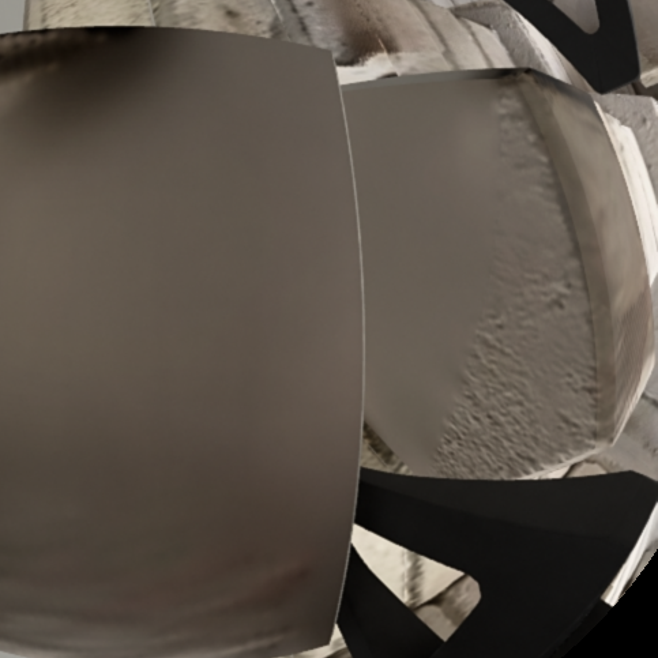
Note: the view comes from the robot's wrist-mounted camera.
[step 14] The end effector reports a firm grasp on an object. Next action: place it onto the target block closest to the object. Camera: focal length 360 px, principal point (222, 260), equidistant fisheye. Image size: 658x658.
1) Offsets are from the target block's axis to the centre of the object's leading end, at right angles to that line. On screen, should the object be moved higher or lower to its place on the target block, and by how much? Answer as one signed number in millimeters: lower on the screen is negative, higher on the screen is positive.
-2.6 mm

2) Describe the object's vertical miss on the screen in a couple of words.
Too far up

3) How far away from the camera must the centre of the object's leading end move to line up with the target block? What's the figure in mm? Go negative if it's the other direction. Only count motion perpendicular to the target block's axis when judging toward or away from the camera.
-8.4

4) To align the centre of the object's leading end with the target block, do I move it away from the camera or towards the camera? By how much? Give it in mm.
Towards, 8.4 mm
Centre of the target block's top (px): (392, 302)
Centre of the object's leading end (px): (235, 342)
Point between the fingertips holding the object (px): (137, 484)
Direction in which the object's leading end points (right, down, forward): [0.99, 0.03, 0.17]
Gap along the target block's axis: 73.3 mm
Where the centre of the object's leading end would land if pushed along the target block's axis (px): (380, 300)
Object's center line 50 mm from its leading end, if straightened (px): (114, 370)
